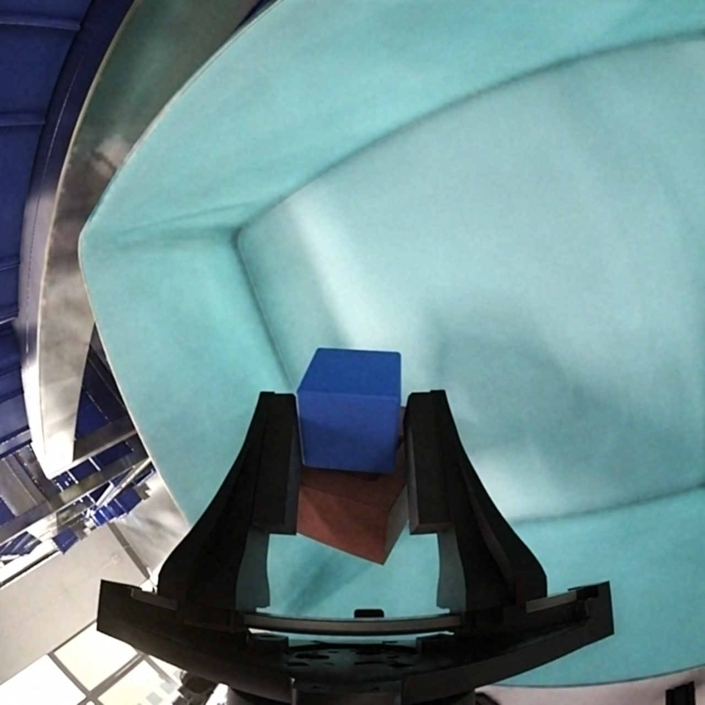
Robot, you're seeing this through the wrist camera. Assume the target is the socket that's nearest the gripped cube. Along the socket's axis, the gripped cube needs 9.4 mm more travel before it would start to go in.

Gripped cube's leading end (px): (353, 442)
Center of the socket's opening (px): (352, 447)
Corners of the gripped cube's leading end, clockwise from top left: (320, 414), (396, 420), (394, 475), (302, 467)
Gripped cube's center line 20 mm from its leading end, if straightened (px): (353, 398)
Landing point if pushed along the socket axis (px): (353, 461)
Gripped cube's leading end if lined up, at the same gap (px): (352, 429)
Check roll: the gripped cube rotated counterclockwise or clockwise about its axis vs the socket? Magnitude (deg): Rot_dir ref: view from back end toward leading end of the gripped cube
Counterclockwise, 19°
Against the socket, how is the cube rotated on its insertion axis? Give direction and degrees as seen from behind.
Anticlockwise 19°
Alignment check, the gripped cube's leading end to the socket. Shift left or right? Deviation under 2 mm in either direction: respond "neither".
neither
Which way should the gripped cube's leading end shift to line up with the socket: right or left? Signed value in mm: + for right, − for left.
0
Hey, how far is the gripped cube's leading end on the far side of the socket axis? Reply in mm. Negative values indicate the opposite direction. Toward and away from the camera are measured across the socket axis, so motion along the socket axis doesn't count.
-10
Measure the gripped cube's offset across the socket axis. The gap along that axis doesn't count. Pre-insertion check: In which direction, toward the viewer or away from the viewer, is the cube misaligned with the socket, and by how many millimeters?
Toward the viewer, 10 mm
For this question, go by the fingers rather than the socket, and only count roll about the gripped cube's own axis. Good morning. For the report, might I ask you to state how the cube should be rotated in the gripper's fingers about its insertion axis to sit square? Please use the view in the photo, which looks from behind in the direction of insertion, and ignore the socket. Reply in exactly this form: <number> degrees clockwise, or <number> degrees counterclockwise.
6 degrees counterclockwise
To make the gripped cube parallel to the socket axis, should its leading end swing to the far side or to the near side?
Near side
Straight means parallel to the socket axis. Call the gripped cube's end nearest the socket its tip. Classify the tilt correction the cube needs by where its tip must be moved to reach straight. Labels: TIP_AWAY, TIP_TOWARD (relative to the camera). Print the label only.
TIP_TOWARD
